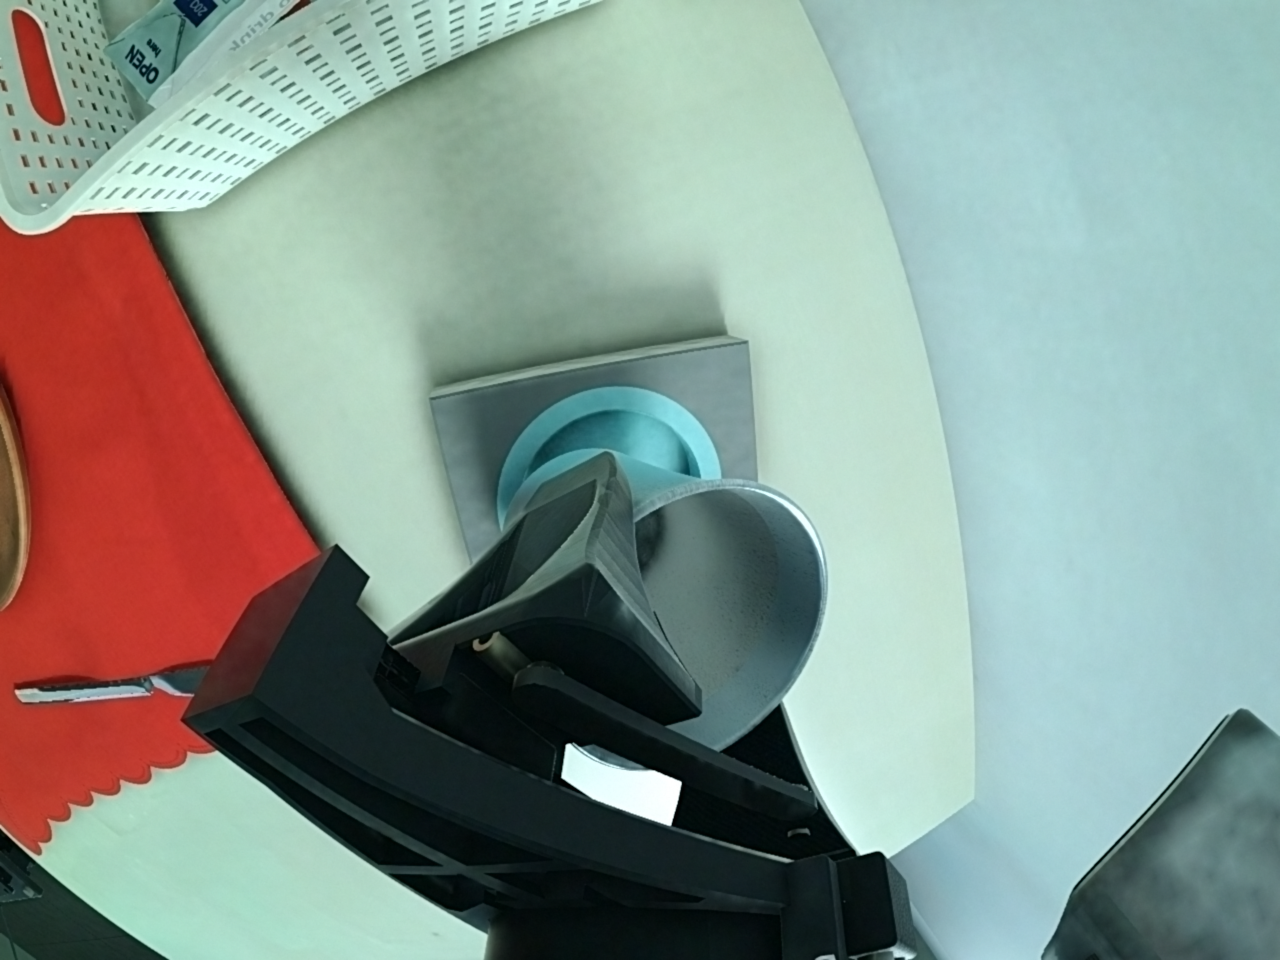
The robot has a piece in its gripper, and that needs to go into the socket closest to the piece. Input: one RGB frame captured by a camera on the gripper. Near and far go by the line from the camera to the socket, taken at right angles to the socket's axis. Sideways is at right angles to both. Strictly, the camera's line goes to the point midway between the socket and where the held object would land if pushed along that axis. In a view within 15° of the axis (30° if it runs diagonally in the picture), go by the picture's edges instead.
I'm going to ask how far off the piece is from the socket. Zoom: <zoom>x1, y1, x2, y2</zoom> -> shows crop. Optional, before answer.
<zoom>330, 280, 830, 780</zoom>
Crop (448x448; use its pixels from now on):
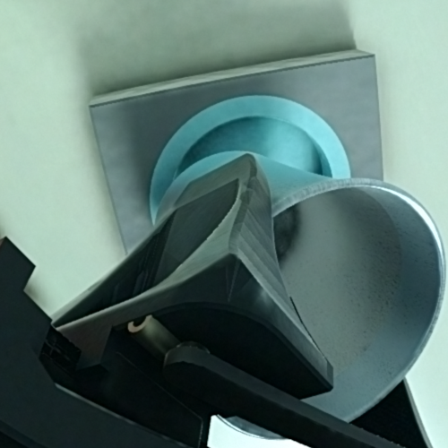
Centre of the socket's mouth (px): x=254, y=198
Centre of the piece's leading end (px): x=227, y=226
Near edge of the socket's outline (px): x=220, y=124
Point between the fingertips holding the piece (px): x=305, y=276
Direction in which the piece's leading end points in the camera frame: [-0.43, -0.25, 0.87]
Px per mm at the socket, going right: 2.5
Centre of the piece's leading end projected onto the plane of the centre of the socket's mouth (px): x=224, y=218

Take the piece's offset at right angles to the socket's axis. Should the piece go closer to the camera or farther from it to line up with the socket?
Closer

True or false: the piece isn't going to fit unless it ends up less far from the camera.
True

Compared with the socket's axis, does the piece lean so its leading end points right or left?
Left

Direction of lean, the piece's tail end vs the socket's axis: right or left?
Right
